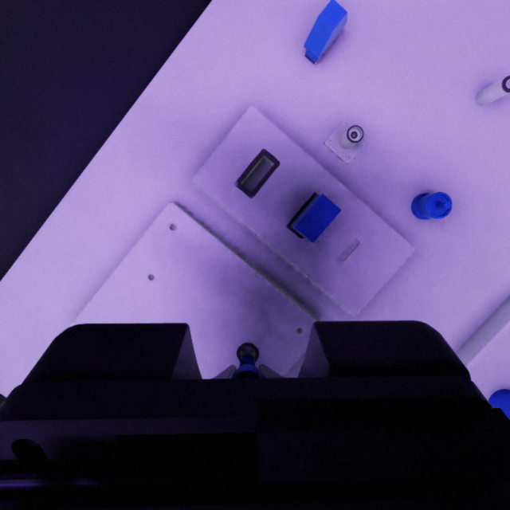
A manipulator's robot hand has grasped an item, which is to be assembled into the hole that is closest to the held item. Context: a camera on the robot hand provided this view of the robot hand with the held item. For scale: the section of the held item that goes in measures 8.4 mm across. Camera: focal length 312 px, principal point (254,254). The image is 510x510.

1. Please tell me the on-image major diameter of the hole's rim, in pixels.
16

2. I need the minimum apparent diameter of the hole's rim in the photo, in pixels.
15

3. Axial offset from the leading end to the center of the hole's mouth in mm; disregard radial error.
2.7 mm

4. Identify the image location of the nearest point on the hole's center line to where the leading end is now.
(247,355)

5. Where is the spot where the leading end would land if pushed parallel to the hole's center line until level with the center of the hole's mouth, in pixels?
(247,358)

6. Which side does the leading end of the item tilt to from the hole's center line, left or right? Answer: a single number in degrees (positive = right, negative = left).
-1

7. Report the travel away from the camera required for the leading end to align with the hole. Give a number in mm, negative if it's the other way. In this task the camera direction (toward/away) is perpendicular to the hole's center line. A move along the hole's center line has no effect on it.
-2.8

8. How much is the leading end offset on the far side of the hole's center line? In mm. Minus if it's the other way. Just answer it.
2.8

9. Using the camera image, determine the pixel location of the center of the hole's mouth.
(247,353)

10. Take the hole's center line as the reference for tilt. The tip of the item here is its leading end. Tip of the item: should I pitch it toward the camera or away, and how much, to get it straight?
Toward, 4°

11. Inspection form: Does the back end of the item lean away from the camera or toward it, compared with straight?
The back end leans 4° toward the camera.

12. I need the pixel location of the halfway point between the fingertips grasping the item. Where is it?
(246,371)

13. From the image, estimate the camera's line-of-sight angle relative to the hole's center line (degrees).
25

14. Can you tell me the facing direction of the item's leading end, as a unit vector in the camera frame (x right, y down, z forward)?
[-0.03, -0.05, 1.00]

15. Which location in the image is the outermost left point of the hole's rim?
(240,353)

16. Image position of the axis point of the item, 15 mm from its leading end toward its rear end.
(247,372)

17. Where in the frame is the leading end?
(247,360)
